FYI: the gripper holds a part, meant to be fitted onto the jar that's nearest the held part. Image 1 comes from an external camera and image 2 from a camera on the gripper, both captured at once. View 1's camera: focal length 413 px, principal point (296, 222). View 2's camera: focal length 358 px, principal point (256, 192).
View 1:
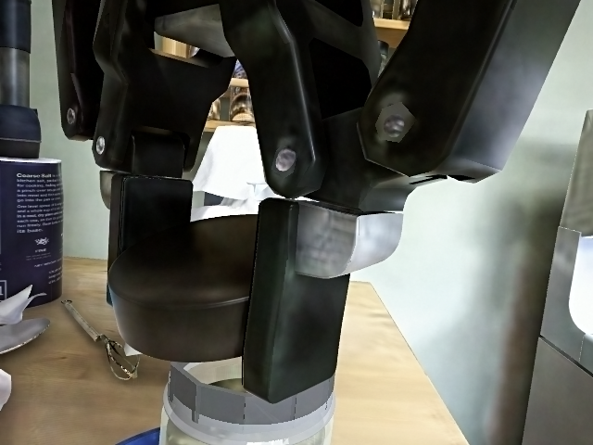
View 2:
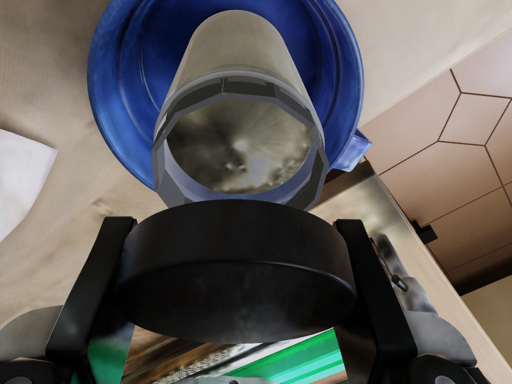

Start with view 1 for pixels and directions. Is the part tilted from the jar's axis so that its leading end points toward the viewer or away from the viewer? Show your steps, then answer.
Leading end at (225, 296)
10 mm back along its center line: (219, 260)
If it were straight, that would be at (227, 257)
The difference has a component of 1.9 px toward the viewer
At about 1.02 px/mm, that's 1.9 / 1.02 = 1.9 mm
Its rear end leans asin(1.9 / 10) = 11° that way, so its leading end points away from the viewer
Answer: Away
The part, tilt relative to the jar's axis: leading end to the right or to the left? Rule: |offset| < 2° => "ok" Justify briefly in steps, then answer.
Leading end at (225, 296)
10 mm back along its center line: (219, 260)
If it were straight, that would be at (227, 257)
The difference has a component of 7.4 px to the left
At about 4.1 px/mm, that's 7.4 / 4.1 = 1.8 mm
Its rear end leans asin(1.8 / 10) = 10° that way, so its leading end points to the right
Answer: Right
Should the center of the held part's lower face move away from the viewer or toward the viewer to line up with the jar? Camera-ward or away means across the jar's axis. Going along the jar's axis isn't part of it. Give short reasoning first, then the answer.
View 1: leading end at (225, 296), jar at (254, 349)
View 2: leading end at (237, 259), jar at (240, 176)
Let g be the gap along the axis, d the offset away from view 1's camera, and s the offset to the right in view 1
s ≈ -8.9 mm
In view 1 it looks 12.5 mm out along the axis: 0.9 g + 0.44 d + 0.02 s = 12.5
In view 2 it looks 20.0 mm out along the axis: 0.57 g - 0.58 d - 0.59 s = 20.0
Solving: g = 17.9 mm, d = -7.8 mm
Answer: Away
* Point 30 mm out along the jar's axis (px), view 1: (263, 245)
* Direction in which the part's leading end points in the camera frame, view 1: [0.07, 0.94, 0.34]
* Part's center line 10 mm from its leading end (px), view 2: (237, 300)
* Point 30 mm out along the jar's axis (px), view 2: (240, 264)
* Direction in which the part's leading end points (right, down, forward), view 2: [-0.03, -0.79, 0.61]
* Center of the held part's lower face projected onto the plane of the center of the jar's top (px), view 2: (238, 211)
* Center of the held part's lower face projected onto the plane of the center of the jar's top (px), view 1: (220, 362)
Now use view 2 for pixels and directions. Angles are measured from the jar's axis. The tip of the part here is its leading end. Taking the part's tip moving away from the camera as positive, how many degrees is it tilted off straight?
-15°
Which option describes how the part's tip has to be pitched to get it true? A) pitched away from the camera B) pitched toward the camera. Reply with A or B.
A
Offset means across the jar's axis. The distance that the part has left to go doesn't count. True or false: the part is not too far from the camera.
False
